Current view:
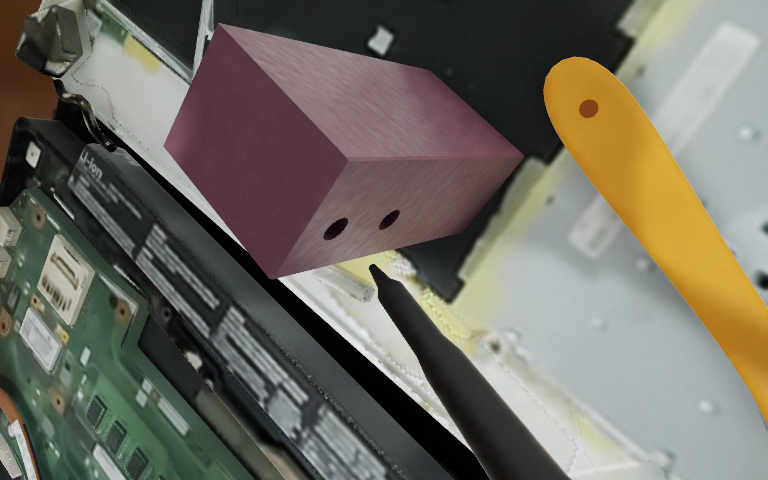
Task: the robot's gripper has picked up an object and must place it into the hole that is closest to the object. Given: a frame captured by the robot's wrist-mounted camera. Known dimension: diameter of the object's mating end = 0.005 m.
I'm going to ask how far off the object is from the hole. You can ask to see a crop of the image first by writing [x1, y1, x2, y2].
[280, 150, 530, 400]
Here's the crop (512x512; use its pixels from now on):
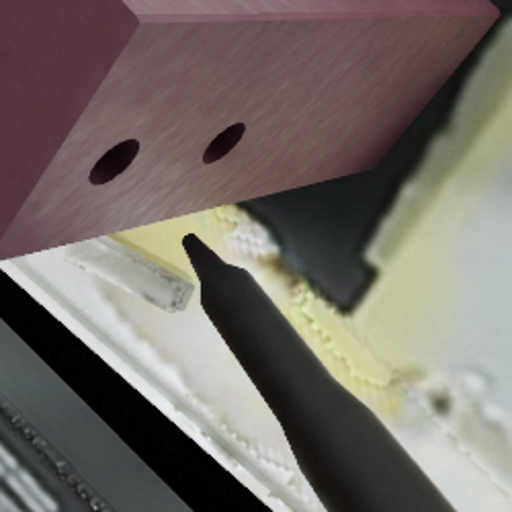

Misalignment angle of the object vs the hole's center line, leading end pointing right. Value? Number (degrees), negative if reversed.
+4

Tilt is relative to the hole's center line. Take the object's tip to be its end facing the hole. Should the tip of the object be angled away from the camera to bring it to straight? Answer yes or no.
no

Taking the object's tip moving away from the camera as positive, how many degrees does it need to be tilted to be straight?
-25°

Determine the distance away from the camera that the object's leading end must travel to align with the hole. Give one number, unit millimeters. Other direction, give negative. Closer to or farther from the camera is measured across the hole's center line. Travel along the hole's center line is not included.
+3

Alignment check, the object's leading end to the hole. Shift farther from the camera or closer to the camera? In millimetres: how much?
3 mm farther
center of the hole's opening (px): (114, 162)
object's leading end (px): (188, 239)
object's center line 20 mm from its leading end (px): (308, 402)
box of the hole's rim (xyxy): [88, 138, 139, 185]
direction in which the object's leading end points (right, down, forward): [-0.45, -0.56, 0.70]
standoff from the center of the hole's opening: 11 mm
